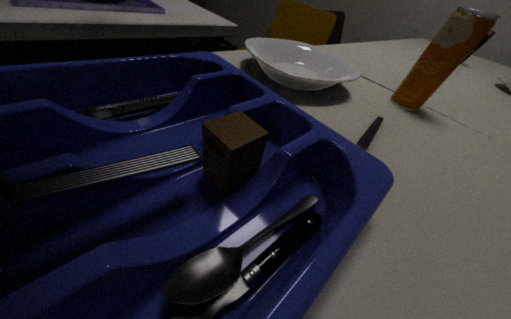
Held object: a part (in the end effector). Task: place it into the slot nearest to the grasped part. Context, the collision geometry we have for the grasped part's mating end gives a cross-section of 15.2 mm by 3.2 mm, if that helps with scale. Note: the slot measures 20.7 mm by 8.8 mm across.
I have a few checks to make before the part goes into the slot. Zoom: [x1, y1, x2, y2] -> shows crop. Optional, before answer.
[120, 70, 290, 240]
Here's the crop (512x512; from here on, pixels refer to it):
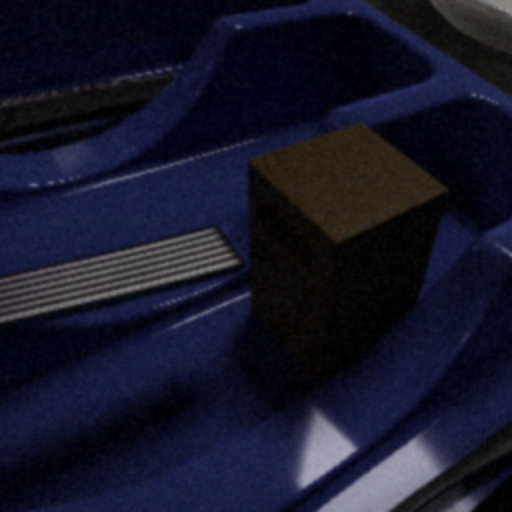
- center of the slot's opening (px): (285, 235)
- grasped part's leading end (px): (232, 245)
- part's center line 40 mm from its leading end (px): (46, 292)
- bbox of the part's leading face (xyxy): [218, 222, 247, 269]
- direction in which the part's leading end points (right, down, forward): [0.74, -0.26, 0.61]
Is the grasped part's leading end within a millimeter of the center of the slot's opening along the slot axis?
no
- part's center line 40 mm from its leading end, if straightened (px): (57, 319)
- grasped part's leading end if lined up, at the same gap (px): (249, 250)
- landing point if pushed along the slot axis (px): (267, 230)
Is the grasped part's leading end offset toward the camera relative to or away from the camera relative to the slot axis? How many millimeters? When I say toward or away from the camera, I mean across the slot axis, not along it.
away, 8 mm
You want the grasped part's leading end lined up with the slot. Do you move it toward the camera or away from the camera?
toward
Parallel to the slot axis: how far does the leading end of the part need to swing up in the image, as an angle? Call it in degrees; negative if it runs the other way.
8.3
